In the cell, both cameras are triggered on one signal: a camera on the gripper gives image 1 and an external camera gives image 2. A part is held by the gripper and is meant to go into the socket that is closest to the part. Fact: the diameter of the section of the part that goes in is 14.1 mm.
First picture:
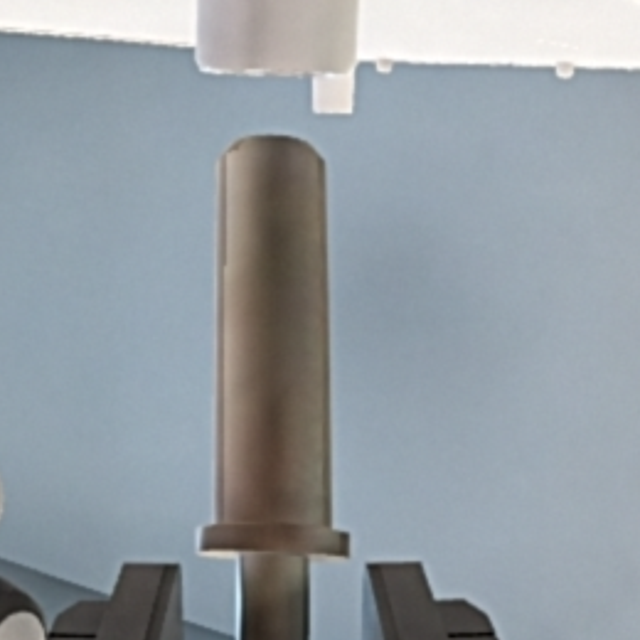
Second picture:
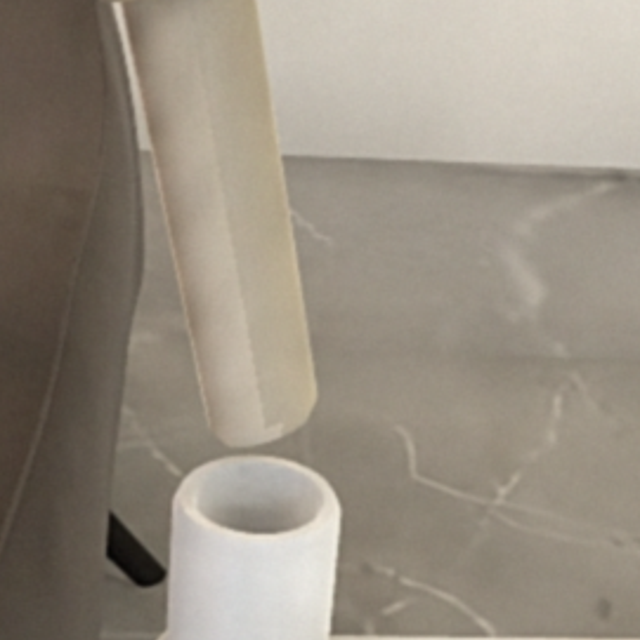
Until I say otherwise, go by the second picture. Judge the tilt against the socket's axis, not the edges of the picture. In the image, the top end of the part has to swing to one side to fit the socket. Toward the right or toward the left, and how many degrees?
Toward the right, 16°
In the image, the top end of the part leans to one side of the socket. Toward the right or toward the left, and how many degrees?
Toward the left, 16°
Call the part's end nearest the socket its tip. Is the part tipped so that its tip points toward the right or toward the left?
Its tip points toward the right.
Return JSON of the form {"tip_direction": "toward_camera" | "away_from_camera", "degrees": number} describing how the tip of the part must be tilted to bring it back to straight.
{"tip_direction": "away_from_camera", "degrees": 10}
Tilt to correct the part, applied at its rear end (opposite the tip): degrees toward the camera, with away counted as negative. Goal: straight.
10°
